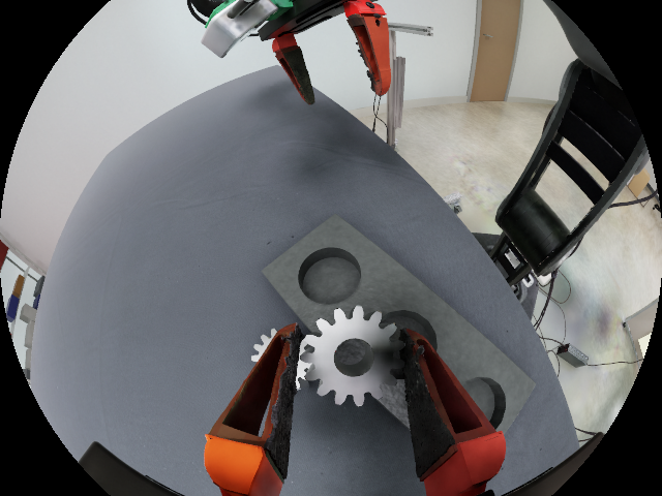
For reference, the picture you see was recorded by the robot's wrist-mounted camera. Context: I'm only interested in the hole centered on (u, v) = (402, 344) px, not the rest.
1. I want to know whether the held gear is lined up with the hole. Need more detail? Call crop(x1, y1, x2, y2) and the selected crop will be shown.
crop(250, 236, 510, 496)
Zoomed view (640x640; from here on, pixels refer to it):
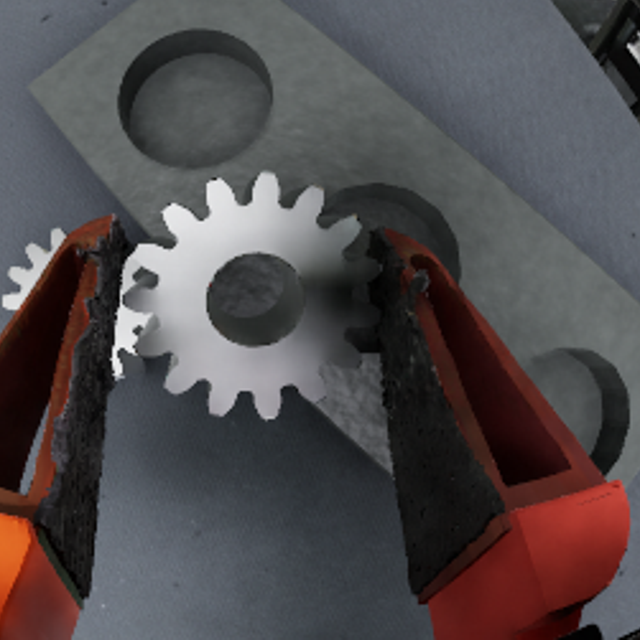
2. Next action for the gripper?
Tilt the held gear's back end 6 degrees left and 14 degrees up in the image, pivoting on its leading end. Shift the held gear 31.6 mm right and 4.8 mm up in the image. Then slide it straight in.
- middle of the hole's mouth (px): x=376, y=266
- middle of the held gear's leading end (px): x=246, y=281
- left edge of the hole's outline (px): x=286, y=274
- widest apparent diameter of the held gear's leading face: 207 px
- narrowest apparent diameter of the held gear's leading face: 197 px
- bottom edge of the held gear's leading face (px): x=246, y=379
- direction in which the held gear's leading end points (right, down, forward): [0.02, 0.32, 0.95]
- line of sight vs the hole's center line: 13 degrees
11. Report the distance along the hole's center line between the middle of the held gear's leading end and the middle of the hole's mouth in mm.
Unclear when looking along the axis: probably 25 to 41 mm. A look from the side would help.
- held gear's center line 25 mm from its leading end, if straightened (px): x=238, y=263
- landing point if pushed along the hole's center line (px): x=251, y=294
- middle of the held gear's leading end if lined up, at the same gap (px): x=398, y=247
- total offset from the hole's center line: 32.0 mm
